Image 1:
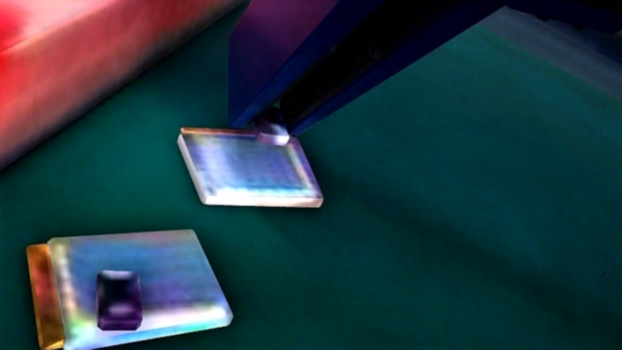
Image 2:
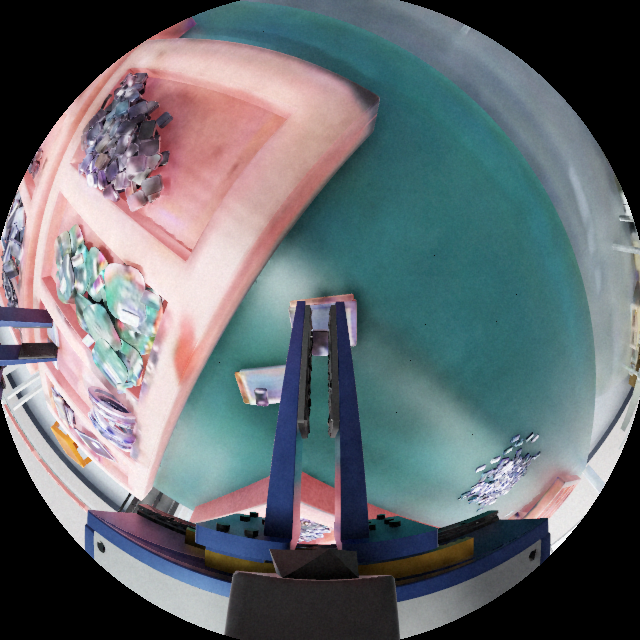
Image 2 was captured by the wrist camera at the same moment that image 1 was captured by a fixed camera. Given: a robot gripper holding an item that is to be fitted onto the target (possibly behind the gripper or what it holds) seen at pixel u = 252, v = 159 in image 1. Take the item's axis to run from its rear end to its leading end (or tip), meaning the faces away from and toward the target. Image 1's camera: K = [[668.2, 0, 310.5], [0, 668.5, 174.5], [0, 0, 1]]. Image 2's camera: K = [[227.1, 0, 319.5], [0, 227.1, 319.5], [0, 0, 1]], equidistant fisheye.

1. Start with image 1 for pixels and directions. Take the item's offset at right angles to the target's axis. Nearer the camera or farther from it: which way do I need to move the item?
Farther from it.
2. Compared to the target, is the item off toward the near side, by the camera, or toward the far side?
Toward the near side, 4.8 mm.
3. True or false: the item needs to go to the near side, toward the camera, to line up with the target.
False
